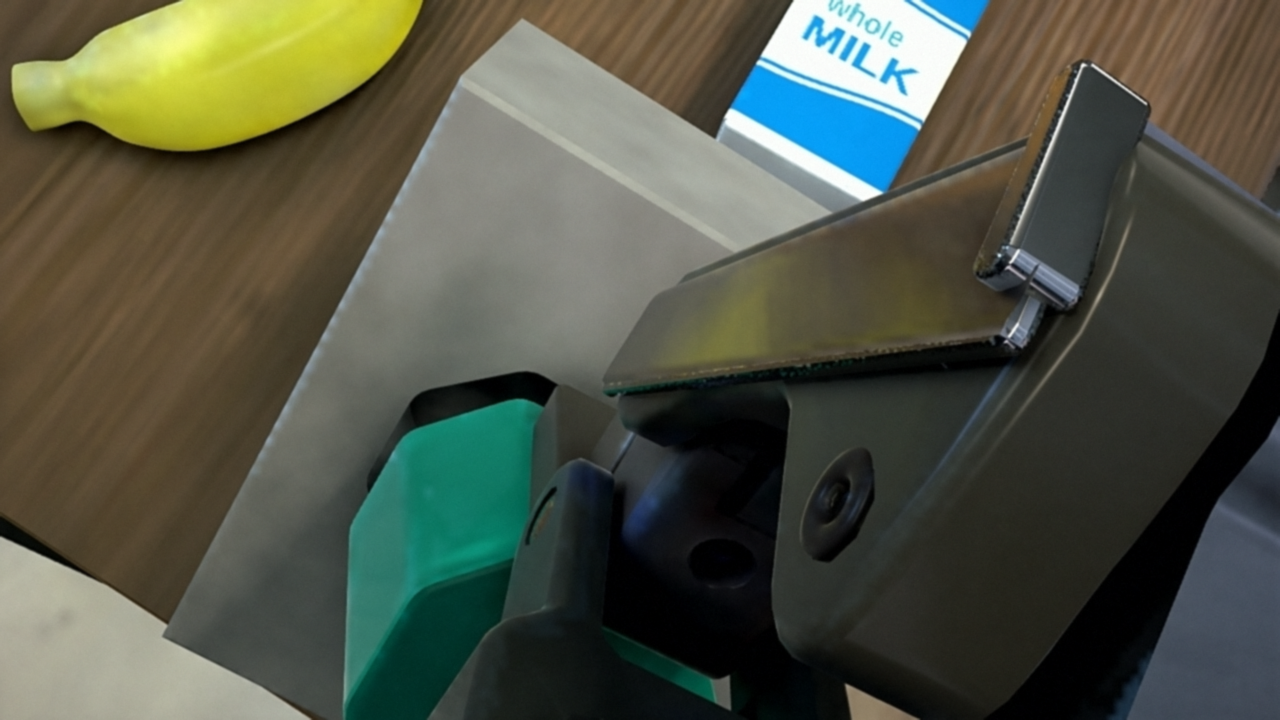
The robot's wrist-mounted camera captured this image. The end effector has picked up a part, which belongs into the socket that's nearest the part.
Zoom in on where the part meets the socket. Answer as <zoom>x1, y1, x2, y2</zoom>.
<zoom>190, 150, 760, 720</zoom>
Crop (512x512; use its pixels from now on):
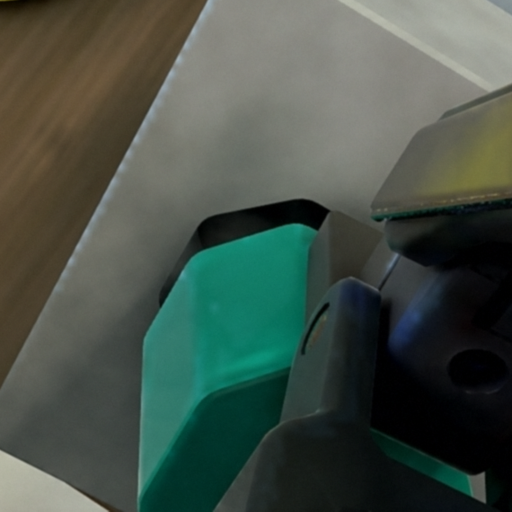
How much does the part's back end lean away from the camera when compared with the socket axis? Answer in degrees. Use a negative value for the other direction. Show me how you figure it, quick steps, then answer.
Leading end at [278, 346]
10 mm back along its center line: [285, 380]
If it were straight, that would be at [265, 386]
The difference has a component of 9.5 px closer to the camera
At about 5.78 px/mm, that's 9.5 / 5.78 = 1.6 mm
Its back end leans asin(1.6 / 10) = 9° that way, so its leading end points farther from the camera
Answer: -9
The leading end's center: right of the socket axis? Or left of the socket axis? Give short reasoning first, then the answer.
Leading end at [278, 346], socket at [290, 321]
Gap along the axis ≈ 7.4 mm
Pushed straight in, it lands at [286, 320]
Its miss has a component of 3.9 px left
Scale that way ≈ 6.42 px/mm
Offset = 3.9 / 6.42 = 0.6 mm
Answer: Left
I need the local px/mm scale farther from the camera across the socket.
5.4
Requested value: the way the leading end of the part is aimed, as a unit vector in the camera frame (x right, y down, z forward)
[-0.22, -0.34, 0.92]
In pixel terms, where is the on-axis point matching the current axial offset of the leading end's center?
[282, 347]
